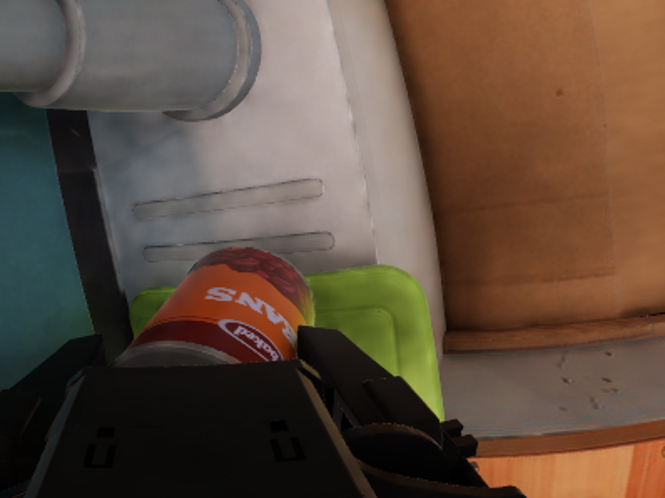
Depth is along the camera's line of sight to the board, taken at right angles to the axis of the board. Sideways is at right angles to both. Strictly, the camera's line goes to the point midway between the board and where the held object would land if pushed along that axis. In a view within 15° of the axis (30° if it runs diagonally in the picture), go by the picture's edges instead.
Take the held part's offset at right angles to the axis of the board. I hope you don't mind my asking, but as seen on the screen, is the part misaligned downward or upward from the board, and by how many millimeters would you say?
Upward, 21.1 mm
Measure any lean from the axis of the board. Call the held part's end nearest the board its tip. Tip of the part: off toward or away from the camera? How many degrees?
Away, 9°
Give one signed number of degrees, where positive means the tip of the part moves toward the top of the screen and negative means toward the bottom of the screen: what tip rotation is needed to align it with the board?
-14
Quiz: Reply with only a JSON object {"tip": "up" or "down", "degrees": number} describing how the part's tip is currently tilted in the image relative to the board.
{"tip": "up", "degrees": 14}
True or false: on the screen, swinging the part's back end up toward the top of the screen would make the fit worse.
False
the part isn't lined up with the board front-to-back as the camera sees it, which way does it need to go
back, away from the camera
